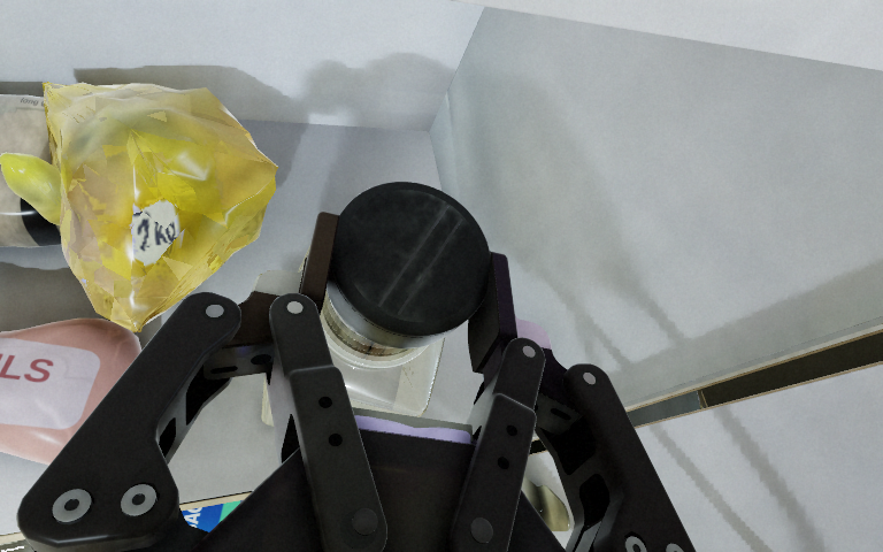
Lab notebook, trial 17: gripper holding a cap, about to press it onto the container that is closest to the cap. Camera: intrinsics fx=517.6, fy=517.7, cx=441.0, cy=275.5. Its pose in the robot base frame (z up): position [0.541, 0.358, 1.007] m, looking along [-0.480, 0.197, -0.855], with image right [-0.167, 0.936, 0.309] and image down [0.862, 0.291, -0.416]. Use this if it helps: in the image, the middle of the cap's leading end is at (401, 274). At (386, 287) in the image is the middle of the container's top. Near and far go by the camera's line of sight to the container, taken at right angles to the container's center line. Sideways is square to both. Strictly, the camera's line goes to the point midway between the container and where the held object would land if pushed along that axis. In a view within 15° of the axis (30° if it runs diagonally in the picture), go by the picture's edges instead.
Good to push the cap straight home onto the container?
No. Swing the cap's tail end 3.6° to the far side, pivoting on its leading end. Move the cap 2 mm left and 3 mm to the far side. Then slide it straight on.
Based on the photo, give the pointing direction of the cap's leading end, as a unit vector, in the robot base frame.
[-0.07, -0.02, -1.00]
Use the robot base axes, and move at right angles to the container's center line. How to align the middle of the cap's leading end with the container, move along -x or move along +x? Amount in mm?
4 mm -x
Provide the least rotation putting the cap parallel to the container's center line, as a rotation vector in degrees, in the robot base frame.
[1, -4, 0]
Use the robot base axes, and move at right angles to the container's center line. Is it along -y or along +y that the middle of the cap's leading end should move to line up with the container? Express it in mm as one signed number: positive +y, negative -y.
-2
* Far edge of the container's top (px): (412, 242)
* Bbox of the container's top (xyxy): [323, 233, 444, 347]
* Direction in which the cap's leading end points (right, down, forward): [-0.31, 0.35, 0.88]
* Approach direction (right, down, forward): [-0.31, 0.42, 0.86]
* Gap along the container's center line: 21 mm
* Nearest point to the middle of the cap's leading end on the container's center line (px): (399, 264)
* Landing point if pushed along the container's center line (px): (388, 296)
